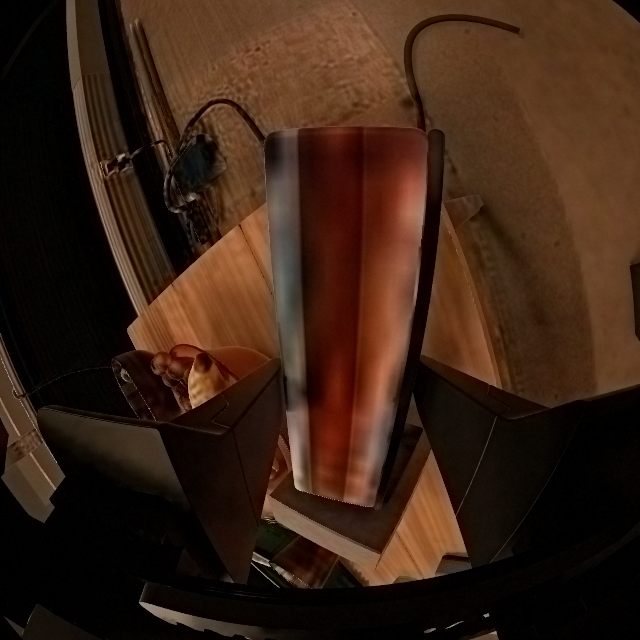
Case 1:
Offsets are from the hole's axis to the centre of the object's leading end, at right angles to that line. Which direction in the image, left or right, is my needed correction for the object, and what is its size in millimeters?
Right, 10.0 mm
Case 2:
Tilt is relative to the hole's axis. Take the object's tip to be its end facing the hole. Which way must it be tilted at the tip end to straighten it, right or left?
right
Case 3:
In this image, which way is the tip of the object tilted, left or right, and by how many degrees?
Left, 2 degrees
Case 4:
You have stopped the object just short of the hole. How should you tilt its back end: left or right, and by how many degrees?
Left, 2°
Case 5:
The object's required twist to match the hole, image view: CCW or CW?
CW
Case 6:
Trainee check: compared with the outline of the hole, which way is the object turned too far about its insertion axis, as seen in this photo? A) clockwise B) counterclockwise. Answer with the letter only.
B
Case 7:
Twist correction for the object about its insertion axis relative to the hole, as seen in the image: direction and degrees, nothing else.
clockwise 14°
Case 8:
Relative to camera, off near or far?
Near
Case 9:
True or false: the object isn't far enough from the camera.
True
